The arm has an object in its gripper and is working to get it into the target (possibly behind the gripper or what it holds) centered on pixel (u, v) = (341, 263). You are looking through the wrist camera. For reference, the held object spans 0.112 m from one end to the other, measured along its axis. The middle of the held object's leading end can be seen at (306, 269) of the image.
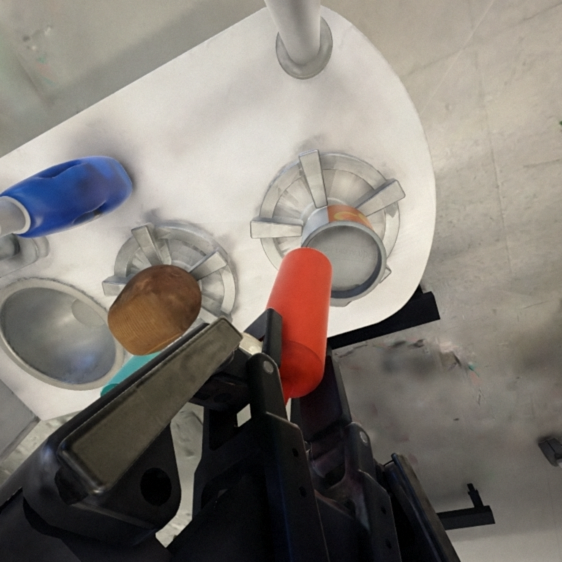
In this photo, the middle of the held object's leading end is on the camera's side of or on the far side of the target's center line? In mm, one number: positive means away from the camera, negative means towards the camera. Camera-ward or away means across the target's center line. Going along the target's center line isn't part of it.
-12.3
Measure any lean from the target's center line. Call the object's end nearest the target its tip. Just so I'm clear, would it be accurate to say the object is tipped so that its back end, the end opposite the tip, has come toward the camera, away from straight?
No
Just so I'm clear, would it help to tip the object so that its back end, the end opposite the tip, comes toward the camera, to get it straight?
Yes
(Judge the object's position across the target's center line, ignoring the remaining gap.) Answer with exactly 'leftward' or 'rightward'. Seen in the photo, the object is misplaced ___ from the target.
leftward
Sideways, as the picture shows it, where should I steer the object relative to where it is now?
Further right
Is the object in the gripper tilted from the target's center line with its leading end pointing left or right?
Right
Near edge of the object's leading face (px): (302, 246)
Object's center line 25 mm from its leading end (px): (301, 291)
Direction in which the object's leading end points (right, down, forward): [0.18, -0.56, 0.81]
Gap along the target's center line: 31.1 mm
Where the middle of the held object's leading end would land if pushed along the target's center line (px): (306, 252)
